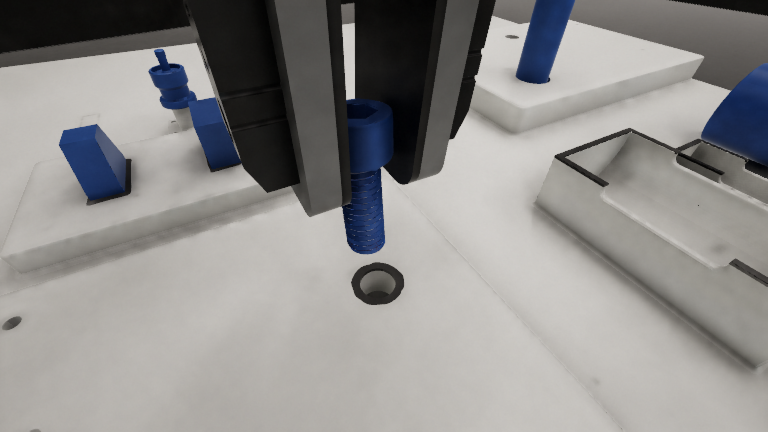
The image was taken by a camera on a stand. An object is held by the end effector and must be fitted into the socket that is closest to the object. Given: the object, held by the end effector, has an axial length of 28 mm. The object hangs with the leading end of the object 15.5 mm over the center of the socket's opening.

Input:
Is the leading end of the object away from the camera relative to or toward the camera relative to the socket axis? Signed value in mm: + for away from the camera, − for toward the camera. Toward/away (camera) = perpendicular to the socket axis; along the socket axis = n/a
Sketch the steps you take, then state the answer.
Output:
Bottom at (366, 241), socket at (377, 282)
Gap along the axis ≈ 15.5 mm
Pushed straight in, it lands at (368, 283)
Its miss has a component of 0.7 px toward the camera
Scale that way ≈ 3.37 px/mm
Offset = 0.7 / 3.37 = 0.2 mm
Answer: -0.2
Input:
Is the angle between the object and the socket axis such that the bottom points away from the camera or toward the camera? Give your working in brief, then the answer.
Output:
Bottom at (366, 241)
20 mm back along its center line: (359, 157)
If it were straight, that would be at (363, 163)
The difference has a component of 6.6 px away from the camera
At about 3.2 px/mm, that's 6.6 / 3.2 = 2.1 mm
Its top leans asin(2.1 / 20) = 6° that way, so its bottom points toward the camera
Answer: toward
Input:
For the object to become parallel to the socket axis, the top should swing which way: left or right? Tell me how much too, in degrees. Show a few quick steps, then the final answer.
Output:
Bottom at (366, 241)
20 mm back along its center line: (359, 157)
If it were straight, that would be at (363, 163)
The difference has a component of 3.9 px left
At about 5.72 px/mm, that's 3.9 / 5.72 = 0.7 mm
Its top leans asin(0.7 / 20) = 2° that way, so its bottom points right
Answer: right, 2°
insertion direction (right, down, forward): [-0.01, 0.73, 0.68]
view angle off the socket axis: 35°
